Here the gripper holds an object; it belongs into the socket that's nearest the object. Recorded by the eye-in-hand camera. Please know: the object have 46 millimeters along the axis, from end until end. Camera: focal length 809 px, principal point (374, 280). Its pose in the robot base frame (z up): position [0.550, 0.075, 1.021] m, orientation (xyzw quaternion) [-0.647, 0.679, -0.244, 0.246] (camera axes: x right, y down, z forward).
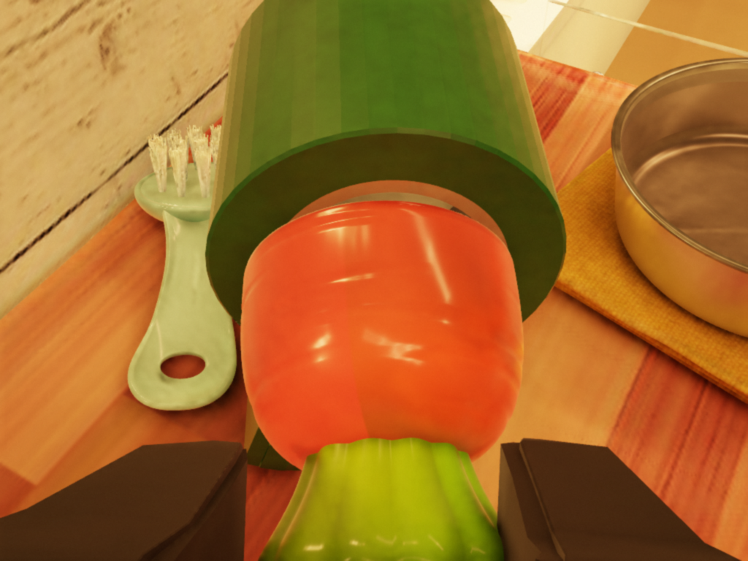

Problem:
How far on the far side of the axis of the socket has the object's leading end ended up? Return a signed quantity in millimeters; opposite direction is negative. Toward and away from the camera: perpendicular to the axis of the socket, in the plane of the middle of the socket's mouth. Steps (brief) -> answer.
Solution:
Leading end at (376, 277), socket at (386, 271)
Gap along the axis ≈ 22.7 mm
Pushed straight in, it lands at (369, 166)
Its miss has a component of 105.0 px toward the camera
Scale that way ≈ 4.23 px/mm
Offset = 105.0 / 4.23 = 24.8 mm
Final answer: -24.8
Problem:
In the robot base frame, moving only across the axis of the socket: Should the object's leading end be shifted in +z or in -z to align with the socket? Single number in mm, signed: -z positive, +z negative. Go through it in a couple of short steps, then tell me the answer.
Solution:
Move right ≈ 1.7 mm, along [0.00, -1.00, 0.03]
Move away from the camera ≈ 24.8 mm, along [0.00, -0.03, -1.00]
z: 1.7 × 0.03 + 24.8 × -1.0 = -24.7 mm
Final answer: 24.7
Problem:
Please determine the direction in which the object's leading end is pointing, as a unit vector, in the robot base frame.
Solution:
[0.98, -0.01, 0.18]
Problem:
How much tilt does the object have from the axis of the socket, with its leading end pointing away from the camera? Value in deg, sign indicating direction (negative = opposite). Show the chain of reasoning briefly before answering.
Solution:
If it were straight, the object would be seen about 49° from end-on
It's seen about 60° from end-on
Its rear end leans 60 - 49 = 11° away from the camera, so its leading end points toward the camera
Final answer: -11
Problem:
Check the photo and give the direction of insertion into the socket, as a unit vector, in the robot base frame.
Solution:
[1.00, 0.00, 0.00]
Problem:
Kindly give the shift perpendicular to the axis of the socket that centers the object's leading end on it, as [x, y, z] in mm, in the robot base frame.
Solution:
[0.0, -2.5, -24.8]
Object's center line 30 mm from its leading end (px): (385, 497)
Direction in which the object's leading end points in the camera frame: [-0.04, -0.87, 0.50]
